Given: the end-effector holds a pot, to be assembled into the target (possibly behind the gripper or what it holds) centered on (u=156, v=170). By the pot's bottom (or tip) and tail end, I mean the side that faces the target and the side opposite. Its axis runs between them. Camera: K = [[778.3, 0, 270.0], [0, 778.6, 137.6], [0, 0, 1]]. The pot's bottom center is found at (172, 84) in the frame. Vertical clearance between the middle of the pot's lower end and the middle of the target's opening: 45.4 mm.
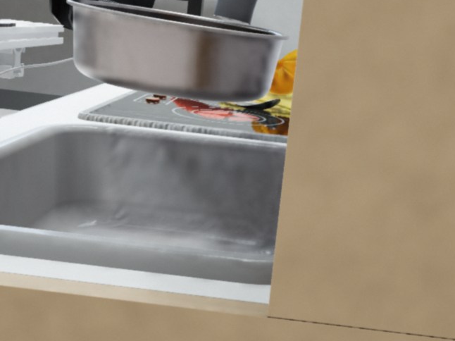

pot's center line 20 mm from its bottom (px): (178, 39)
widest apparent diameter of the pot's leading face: 186 px
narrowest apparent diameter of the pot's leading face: 24 px
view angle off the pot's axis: 83 degrees
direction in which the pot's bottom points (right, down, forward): [-0.16, 0.97, 0.18]
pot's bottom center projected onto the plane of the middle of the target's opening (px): (163, 184)
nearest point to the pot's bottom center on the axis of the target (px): (164, 77)

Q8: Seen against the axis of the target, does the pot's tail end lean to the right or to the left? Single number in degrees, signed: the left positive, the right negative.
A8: -3

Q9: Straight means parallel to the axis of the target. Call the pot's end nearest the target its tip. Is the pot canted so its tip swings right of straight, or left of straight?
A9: Left

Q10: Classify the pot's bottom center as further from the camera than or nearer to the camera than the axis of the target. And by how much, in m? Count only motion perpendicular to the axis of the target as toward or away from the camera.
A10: Can't tell exactly from this view: somewhere between 0.0330 m nearer and 0.0230 m nearer. I'd look again from closer, or from another side.

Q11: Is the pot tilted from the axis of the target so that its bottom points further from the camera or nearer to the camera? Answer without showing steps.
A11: further

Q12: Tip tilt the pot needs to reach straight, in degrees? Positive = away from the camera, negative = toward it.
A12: -2°
